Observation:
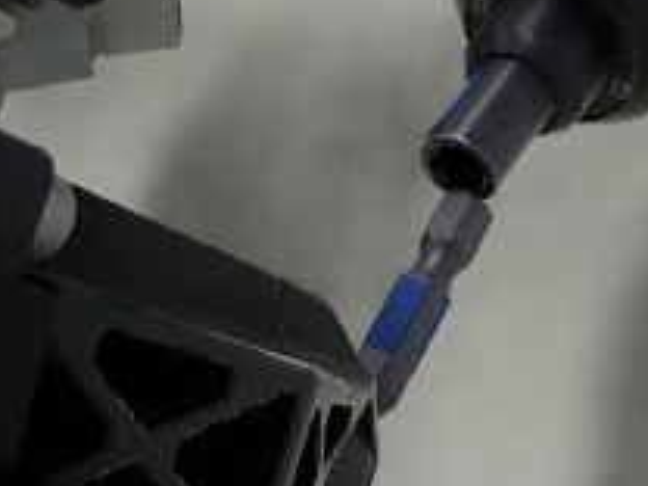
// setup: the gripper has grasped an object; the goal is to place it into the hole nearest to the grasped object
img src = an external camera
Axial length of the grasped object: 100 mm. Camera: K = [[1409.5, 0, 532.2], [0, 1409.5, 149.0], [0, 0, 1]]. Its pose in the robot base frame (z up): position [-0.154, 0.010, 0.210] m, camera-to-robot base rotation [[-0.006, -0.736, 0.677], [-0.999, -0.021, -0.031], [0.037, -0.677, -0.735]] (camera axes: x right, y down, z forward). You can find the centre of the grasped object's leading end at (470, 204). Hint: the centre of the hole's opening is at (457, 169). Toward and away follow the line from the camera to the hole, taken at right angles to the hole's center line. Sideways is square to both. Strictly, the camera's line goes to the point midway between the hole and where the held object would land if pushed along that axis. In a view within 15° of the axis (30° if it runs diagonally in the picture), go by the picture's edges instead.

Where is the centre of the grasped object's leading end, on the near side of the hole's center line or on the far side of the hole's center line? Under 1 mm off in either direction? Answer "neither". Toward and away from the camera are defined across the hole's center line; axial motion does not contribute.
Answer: far side
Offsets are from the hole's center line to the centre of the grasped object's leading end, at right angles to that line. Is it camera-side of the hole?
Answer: No.
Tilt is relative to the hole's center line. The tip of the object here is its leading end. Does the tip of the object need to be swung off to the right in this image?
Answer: Yes.
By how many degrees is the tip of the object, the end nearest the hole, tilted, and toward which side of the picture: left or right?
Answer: 7° to the left
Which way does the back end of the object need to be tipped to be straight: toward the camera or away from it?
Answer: The back end needs to be tipped toward the camera.
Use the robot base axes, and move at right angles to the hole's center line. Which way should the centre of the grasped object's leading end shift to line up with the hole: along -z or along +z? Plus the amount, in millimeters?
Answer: 4 mm +z
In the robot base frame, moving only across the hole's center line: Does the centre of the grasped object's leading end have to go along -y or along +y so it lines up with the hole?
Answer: +y
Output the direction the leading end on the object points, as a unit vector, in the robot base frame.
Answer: [0.91, -0.39, 0.13]
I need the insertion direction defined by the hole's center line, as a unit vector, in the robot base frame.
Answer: [0.90, -0.44, -0.04]
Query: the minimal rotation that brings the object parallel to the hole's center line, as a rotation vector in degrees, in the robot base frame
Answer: [4, 9, -3]
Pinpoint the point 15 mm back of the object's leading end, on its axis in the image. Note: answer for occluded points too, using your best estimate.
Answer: (414, 309)
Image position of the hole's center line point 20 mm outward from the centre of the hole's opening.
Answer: (368, 289)
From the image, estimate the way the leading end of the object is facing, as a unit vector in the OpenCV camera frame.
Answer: [0.39, -0.75, 0.53]
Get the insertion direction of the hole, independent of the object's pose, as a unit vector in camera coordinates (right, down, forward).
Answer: [0.43, -0.62, 0.65]
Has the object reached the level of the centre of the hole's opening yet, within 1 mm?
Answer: yes
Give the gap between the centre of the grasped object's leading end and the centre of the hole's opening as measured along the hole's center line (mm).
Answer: 0
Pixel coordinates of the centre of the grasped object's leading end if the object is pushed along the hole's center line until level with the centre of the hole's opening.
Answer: (472, 201)
